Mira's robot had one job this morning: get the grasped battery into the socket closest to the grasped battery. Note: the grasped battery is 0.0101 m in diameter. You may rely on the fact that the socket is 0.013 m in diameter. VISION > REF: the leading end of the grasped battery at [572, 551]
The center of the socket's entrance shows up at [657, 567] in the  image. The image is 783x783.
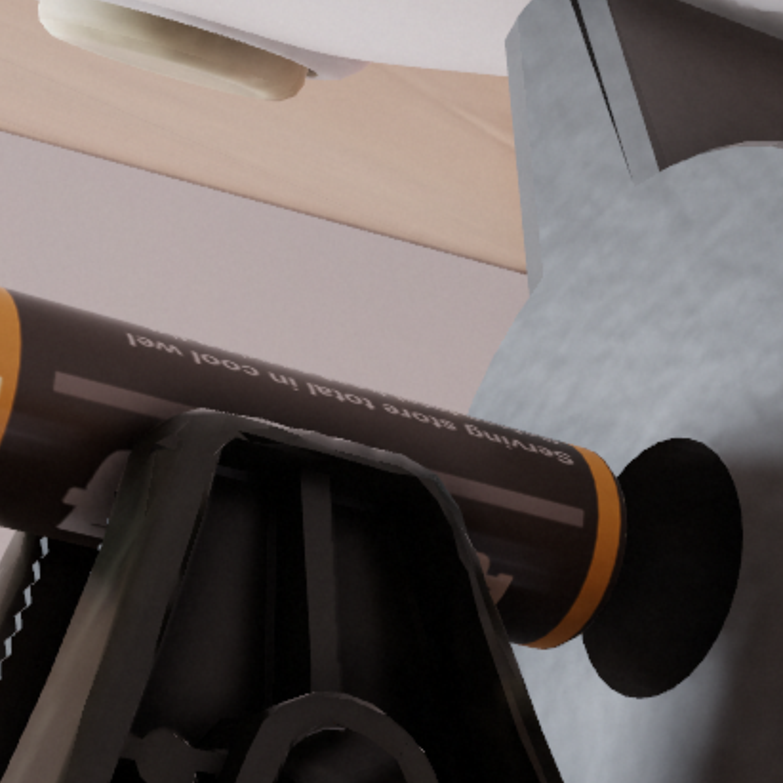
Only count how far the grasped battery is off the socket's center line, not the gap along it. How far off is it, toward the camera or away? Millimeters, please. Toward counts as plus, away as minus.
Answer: -3.2 mm

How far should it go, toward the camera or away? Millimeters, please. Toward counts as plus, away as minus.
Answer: +3.2 mm

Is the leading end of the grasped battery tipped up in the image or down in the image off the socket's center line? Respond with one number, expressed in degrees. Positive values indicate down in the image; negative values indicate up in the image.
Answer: 0

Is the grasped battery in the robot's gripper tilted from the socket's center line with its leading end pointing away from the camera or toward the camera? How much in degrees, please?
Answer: 0 degrees

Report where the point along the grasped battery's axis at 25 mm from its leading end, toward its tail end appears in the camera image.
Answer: [123, 437]

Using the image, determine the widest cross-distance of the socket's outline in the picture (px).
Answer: 266 px

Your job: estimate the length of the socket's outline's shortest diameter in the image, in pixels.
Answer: 157 px

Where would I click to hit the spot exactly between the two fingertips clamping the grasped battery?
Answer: [232, 491]

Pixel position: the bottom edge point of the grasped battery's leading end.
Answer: [547, 651]

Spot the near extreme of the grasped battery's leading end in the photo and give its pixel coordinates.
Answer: [630, 565]

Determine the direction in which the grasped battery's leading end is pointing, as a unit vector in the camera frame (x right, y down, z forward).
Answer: [0.81, 0.24, 0.54]

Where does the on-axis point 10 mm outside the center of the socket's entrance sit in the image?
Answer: [491, 525]

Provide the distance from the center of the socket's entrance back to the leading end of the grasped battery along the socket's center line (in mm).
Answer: 2.9 mm

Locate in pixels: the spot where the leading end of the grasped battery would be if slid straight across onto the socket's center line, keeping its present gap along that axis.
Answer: [609, 555]
